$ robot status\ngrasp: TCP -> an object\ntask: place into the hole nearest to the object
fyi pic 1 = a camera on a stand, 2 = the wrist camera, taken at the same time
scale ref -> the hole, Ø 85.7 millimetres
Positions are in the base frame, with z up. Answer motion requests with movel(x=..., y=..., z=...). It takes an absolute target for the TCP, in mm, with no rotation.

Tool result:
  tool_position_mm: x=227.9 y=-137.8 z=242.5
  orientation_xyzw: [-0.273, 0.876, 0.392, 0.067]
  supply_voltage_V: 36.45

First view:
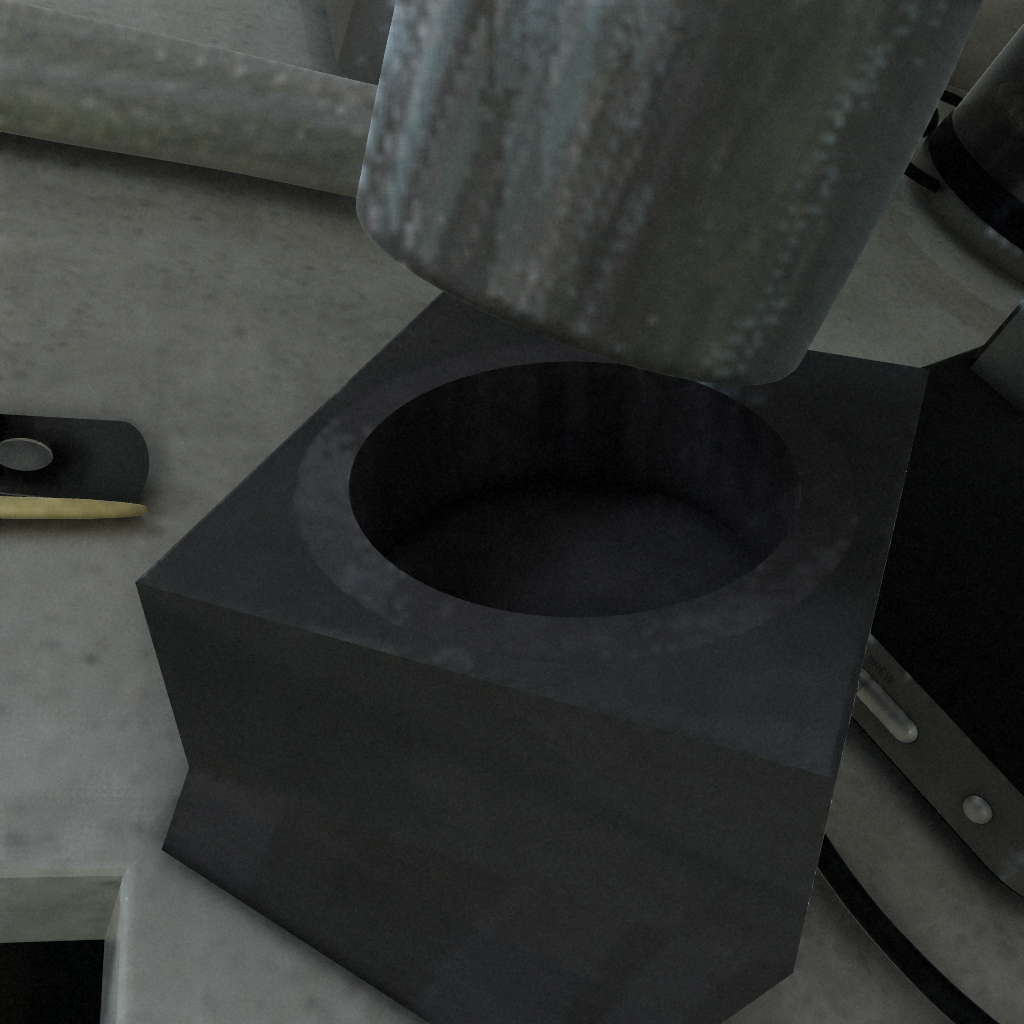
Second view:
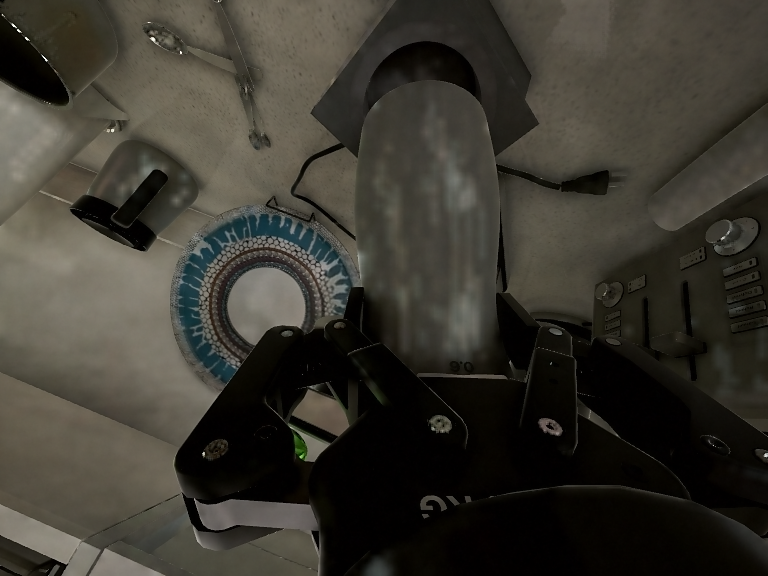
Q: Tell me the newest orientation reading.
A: [-0.273, 0.876, 0.392, 0.067]
